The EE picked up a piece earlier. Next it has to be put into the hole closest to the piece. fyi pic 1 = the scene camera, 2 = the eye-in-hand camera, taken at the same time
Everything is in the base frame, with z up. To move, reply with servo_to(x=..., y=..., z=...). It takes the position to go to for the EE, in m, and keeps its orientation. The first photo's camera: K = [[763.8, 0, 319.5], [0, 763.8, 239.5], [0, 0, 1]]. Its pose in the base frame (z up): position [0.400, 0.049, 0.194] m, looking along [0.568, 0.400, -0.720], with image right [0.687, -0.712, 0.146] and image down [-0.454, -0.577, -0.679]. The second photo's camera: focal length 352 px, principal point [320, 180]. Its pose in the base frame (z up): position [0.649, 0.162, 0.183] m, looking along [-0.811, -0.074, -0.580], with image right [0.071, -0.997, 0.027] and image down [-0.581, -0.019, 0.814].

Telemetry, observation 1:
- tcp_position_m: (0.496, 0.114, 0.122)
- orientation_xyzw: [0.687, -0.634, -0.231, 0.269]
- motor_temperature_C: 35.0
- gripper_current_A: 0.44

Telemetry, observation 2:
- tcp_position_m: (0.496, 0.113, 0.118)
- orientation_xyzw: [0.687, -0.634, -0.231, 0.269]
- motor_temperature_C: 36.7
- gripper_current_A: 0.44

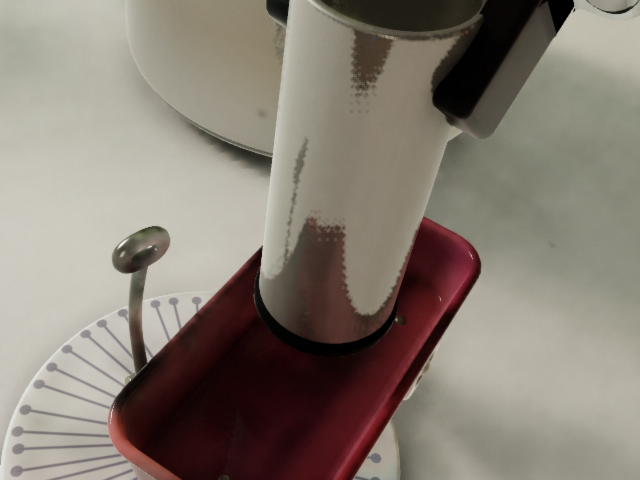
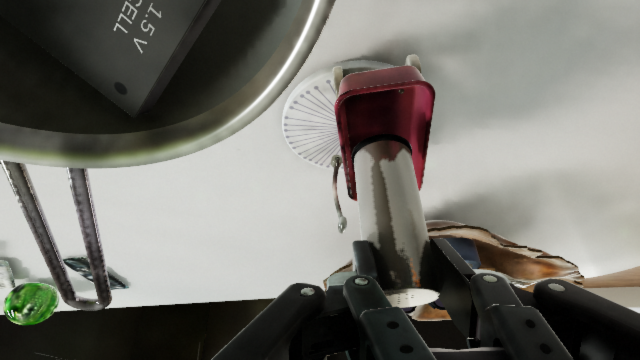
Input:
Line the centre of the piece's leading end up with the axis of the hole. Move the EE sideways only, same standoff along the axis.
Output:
servo_to(x=0.491, y=0.109, z=0.118)
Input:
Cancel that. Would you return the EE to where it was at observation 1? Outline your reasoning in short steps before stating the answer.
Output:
Now at (0.496, 0.113, 0.118)
Move by (0.000, 0.001, 0.004)
x: 0.496 + 0.000 = 0.496
y: 0.113 + 0.001 = 0.114
z: 0.118 + 0.004 = 0.122
Answer: servo_to(x=0.496, y=0.114, z=0.122)
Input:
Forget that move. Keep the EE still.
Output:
servo_to(x=0.496, y=0.113, z=0.118)
